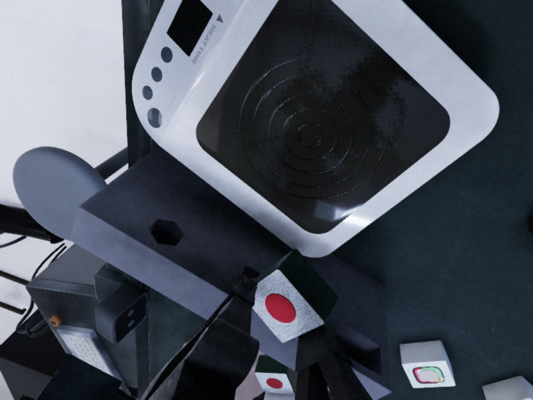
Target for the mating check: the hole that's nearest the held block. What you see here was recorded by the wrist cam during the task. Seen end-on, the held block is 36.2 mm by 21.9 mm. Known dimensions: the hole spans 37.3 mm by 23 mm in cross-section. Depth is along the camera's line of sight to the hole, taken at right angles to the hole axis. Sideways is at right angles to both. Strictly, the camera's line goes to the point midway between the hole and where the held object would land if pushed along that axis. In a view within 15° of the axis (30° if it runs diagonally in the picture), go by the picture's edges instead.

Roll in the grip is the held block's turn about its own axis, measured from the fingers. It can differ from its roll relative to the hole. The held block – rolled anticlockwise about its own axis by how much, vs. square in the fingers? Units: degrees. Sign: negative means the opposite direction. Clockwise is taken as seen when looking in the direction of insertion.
-20
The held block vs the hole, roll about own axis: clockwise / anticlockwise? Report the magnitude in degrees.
clockwise, 17°
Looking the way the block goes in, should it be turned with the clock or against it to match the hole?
Against it
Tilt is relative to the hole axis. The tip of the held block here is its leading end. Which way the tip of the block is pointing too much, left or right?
It points too much to the left.
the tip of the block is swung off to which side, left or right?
left
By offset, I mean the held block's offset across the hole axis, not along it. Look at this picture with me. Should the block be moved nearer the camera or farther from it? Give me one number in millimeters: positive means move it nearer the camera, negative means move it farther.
-17 mm
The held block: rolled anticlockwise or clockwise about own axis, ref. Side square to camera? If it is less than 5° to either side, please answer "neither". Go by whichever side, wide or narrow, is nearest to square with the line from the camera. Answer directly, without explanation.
anticlockwise
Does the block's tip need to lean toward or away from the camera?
It needs to lean toward the camera.
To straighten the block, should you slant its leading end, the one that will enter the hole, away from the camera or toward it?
toward
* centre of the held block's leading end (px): (270, 307)
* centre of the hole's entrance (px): (265, 291)
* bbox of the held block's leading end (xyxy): [240, 274, 298, 344]
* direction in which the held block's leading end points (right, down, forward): [-0.56, 0.54, 0.62]
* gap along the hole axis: 11 mm
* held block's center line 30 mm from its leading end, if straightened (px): (297, 280)
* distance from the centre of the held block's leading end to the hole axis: 19 mm
